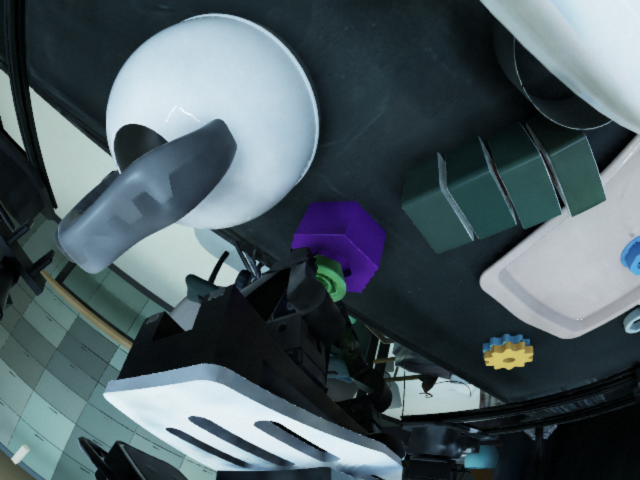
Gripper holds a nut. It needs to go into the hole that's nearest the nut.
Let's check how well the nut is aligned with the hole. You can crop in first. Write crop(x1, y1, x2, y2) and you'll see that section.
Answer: crop(270, 220, 370, 320)
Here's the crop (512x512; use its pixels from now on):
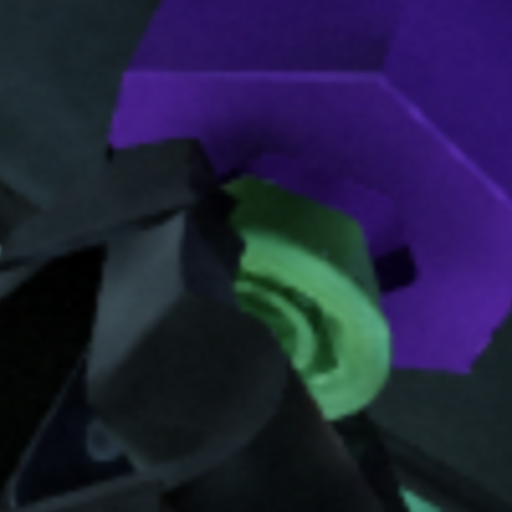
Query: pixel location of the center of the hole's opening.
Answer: [307, 235]
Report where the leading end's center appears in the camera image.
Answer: [278, 255]
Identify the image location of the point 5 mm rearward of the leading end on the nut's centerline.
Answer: [266, 284]
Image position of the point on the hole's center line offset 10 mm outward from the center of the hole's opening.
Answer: [283, 297]
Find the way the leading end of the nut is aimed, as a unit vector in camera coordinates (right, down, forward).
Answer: [0.30, -0.63, 0.71]
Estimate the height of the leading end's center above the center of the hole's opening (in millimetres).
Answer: 6.4 mm
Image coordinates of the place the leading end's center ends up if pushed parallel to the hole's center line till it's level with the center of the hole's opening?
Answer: [293, 216]
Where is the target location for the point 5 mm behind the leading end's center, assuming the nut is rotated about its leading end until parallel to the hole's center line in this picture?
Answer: [265, 287]
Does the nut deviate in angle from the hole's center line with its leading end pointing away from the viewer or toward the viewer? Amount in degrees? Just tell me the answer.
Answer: Away, 5.3°
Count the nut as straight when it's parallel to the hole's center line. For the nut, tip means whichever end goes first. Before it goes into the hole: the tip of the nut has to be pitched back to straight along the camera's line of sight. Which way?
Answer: Toward the lens
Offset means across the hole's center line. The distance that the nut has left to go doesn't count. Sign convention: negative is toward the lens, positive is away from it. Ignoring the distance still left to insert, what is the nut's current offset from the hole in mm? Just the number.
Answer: -2.7
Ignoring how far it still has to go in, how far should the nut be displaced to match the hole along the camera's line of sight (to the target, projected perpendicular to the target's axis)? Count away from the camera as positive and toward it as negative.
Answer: +2.7 mm
